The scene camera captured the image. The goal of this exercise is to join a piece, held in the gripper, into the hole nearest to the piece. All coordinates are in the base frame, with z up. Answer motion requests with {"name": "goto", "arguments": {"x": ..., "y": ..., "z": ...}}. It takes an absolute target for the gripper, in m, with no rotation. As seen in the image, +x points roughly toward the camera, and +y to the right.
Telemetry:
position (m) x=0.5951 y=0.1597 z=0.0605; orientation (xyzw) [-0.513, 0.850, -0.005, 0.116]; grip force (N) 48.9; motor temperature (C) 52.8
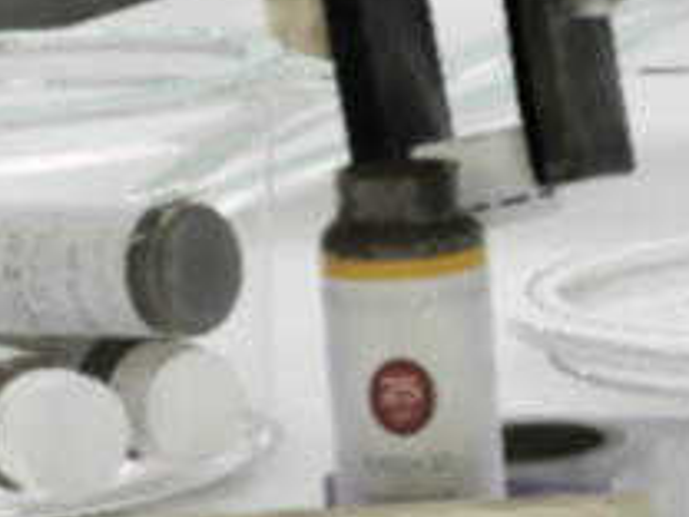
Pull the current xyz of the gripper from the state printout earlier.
x=0.5951 y=0.1597 z=0.0605
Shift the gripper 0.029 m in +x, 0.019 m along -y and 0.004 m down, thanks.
{"name": "goto", "arguments": {"x": 0.6241, "y": 0.1407, "z": 0.0565}}
